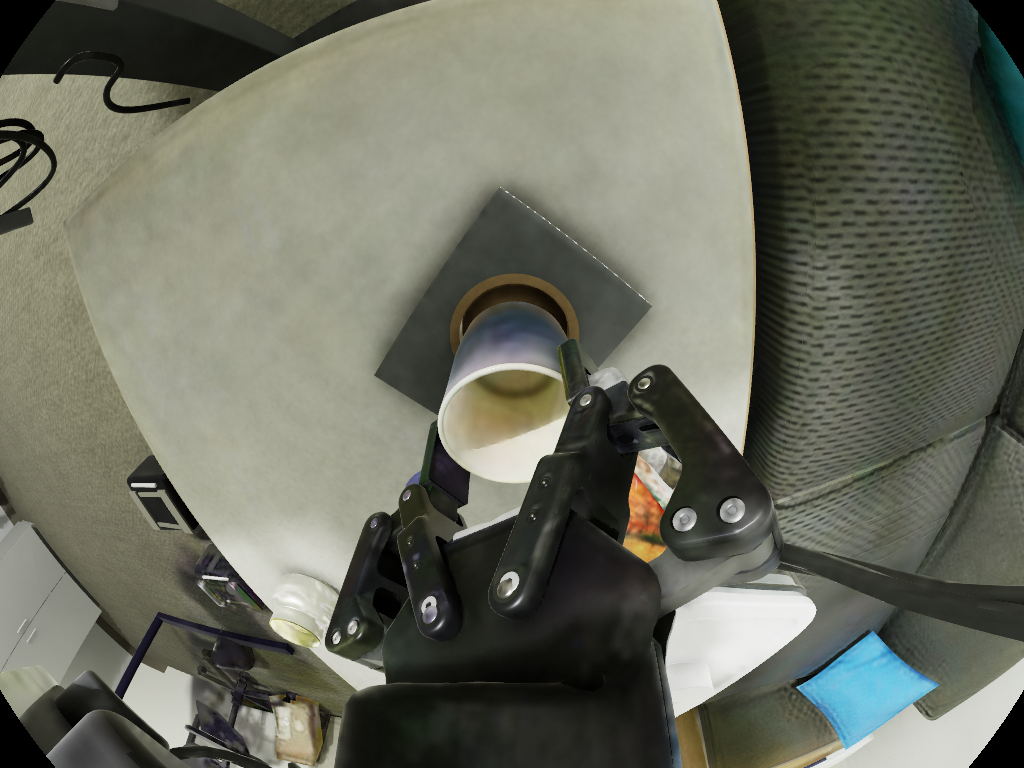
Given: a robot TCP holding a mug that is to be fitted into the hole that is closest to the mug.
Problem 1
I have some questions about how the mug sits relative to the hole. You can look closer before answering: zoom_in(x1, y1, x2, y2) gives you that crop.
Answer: zoom_in(430, 240, 660, 470)
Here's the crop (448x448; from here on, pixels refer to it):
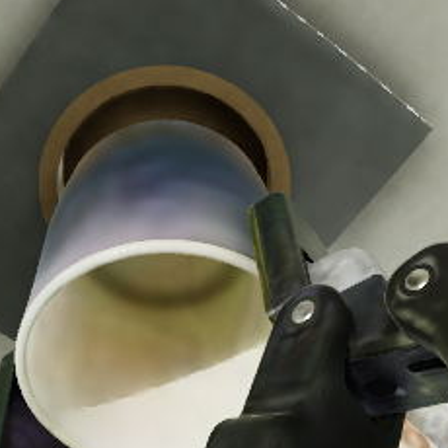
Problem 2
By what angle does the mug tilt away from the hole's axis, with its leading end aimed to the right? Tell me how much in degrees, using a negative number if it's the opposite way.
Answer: -1
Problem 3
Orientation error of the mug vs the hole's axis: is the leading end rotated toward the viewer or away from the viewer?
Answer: toward
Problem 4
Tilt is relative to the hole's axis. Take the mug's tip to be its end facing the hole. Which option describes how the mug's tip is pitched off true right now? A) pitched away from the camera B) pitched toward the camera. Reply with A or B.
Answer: B
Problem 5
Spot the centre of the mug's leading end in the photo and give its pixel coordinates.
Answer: (165, 210)
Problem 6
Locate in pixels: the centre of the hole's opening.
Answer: (164, 190)
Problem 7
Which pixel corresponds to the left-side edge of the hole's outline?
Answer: (57, 187)
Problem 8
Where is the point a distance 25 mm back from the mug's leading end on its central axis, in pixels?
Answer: (165, 260)
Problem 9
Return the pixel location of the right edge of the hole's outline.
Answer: (271, 193)
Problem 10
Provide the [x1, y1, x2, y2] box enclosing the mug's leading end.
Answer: [65, 117, 264, 291]
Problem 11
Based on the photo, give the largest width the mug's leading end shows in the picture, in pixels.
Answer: 199
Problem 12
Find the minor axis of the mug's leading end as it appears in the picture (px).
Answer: 173
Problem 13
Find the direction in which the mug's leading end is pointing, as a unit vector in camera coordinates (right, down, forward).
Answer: [0.00, -0.57, 0.82]
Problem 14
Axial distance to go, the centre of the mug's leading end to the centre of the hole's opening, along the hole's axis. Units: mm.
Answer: 14.4 mm
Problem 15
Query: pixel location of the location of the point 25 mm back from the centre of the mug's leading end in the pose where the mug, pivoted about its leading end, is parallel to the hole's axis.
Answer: (164, 249)
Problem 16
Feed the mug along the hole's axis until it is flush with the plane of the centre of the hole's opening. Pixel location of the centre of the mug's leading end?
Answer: (165, 191)
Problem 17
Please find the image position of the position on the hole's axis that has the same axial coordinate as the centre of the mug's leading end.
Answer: (163, 208)
